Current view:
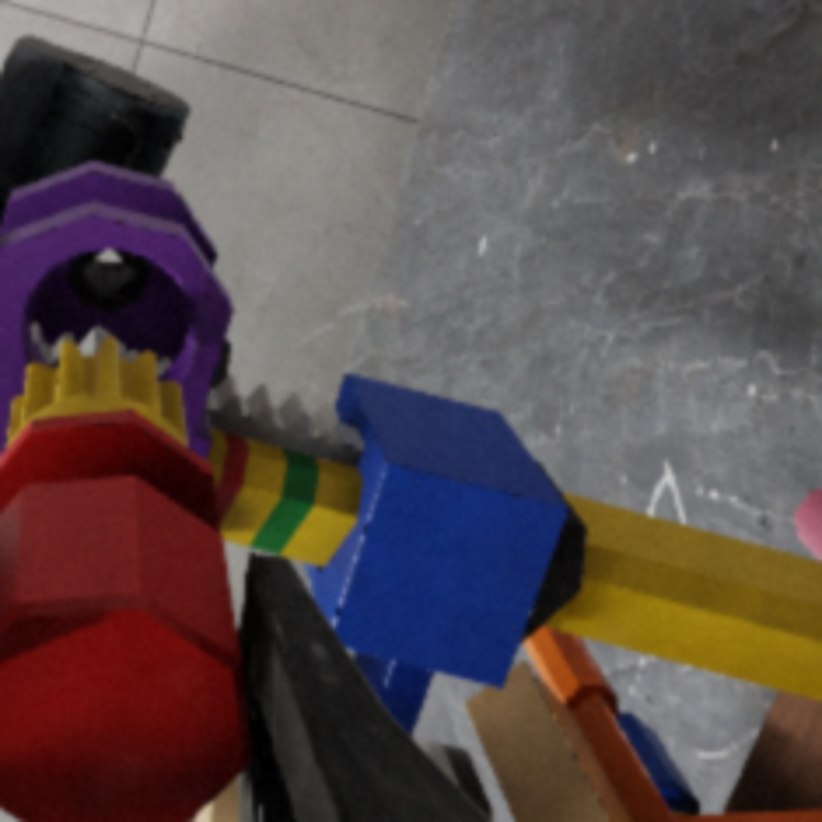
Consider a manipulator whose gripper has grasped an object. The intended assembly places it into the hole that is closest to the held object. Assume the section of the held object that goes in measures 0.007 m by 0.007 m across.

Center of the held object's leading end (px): (99, 340)
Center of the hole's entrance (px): (108, 274)
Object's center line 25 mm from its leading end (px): (98, 420)
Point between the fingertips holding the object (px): (102, 591)
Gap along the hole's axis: 22.0 mm
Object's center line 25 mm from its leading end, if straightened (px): (99, 405)
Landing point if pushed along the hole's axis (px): (99, 295)
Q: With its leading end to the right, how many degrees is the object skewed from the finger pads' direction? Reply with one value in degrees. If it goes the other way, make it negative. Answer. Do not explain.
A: 0
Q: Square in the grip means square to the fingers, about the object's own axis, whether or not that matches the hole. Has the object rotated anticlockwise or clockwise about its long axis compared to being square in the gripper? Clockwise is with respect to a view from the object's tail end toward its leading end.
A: Clockwise
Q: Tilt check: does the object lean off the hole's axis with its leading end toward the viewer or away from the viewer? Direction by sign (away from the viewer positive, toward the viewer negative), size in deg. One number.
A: -6
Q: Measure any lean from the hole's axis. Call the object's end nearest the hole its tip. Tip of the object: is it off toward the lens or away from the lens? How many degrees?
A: Toward the lens, 6°
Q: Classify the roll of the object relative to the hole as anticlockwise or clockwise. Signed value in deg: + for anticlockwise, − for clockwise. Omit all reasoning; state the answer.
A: 8
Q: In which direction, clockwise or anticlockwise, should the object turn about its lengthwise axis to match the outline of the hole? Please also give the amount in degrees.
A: 8° clockwise
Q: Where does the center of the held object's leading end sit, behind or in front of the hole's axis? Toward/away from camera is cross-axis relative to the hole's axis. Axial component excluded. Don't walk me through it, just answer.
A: Behind
